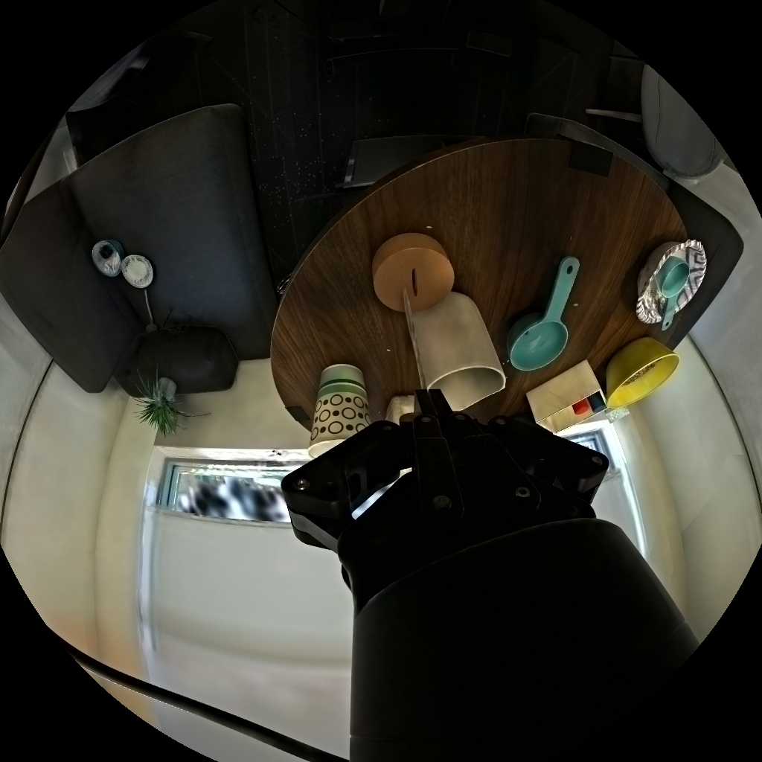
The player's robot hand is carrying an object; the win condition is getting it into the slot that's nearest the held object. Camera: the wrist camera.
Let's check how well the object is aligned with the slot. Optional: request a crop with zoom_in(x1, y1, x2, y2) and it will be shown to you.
zoom_in(350, 220, 560, 430)
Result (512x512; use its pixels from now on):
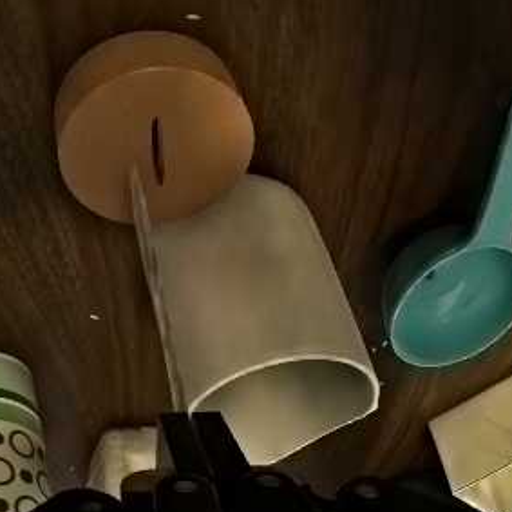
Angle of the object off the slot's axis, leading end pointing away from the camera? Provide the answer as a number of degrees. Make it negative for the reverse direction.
10
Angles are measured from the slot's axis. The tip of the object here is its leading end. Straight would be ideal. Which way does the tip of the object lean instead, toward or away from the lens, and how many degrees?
Away from the lens, 10°
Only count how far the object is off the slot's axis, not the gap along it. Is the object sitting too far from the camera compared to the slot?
Yes
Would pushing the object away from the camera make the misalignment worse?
Yes
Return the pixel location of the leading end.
(136, 200)
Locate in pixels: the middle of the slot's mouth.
(158, 153)
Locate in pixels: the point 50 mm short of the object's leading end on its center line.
(155, 282)
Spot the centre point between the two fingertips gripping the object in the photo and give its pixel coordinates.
(186, 447)
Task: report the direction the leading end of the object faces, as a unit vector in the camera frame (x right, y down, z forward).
[-0.05, -0.72, 0.69]
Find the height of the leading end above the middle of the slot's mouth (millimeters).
8 mm
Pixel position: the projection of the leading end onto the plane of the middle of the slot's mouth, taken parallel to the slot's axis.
(133, 186)
